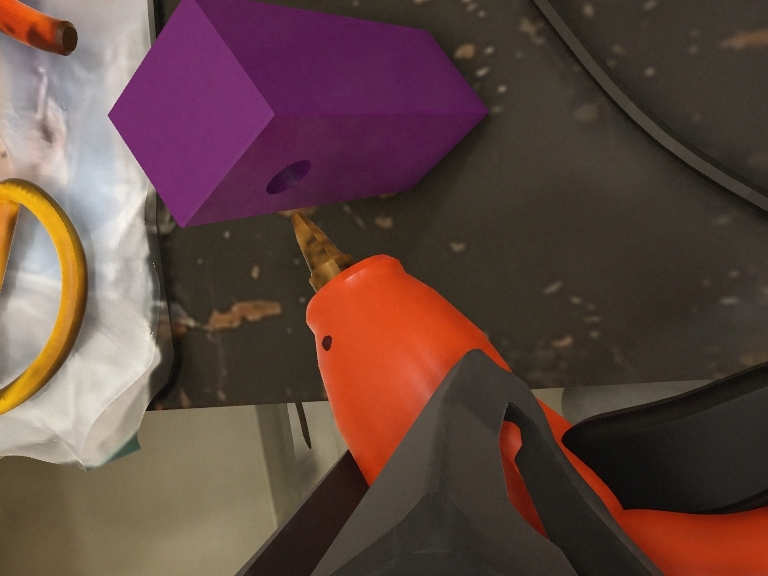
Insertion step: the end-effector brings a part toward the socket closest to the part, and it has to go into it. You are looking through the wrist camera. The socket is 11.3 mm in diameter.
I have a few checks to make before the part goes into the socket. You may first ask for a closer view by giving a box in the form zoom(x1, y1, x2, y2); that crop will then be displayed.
zoom(200, 120, 420, 340)
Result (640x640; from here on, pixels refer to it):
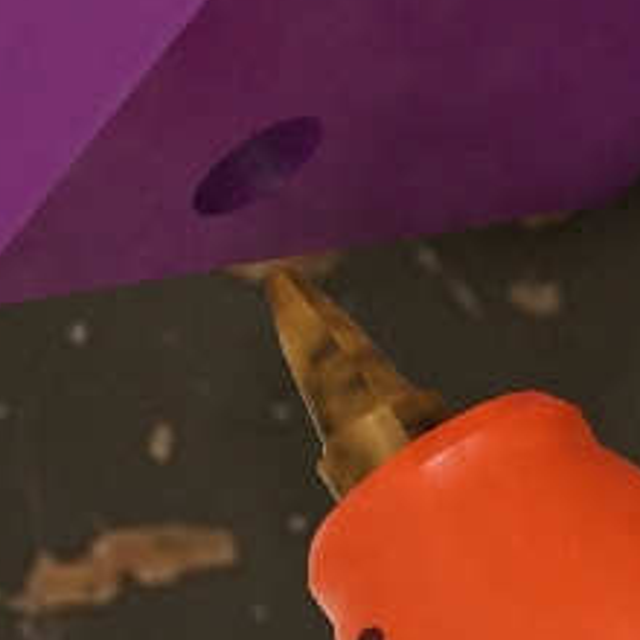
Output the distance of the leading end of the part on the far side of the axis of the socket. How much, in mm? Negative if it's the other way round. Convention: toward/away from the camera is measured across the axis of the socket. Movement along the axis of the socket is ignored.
-2.5
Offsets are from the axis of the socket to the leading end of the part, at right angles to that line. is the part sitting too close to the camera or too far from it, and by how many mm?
too close to the camera, 2.5 mm
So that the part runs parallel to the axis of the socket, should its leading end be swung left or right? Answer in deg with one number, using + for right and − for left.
-1.8
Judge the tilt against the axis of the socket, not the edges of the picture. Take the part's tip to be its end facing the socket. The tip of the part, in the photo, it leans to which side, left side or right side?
right
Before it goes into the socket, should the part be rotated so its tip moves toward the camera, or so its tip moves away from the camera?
It should be rotated so its tip moves toward the camera.
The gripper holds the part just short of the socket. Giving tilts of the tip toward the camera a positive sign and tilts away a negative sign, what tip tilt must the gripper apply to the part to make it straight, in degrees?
+4.4°
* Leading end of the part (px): [279, 277]
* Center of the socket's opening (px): [258, 167]
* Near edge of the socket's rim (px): [242, 142]
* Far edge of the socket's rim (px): [273, 190]
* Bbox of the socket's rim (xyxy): [192, 116, 323, 216]
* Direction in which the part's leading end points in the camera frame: [-0.53, -0.81, 0.26]
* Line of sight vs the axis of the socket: 68.9°
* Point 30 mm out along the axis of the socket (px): [488, 498]
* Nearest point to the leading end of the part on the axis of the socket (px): [323, 260]
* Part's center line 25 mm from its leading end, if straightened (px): [475, 561]
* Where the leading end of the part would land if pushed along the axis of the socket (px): [214, 182]
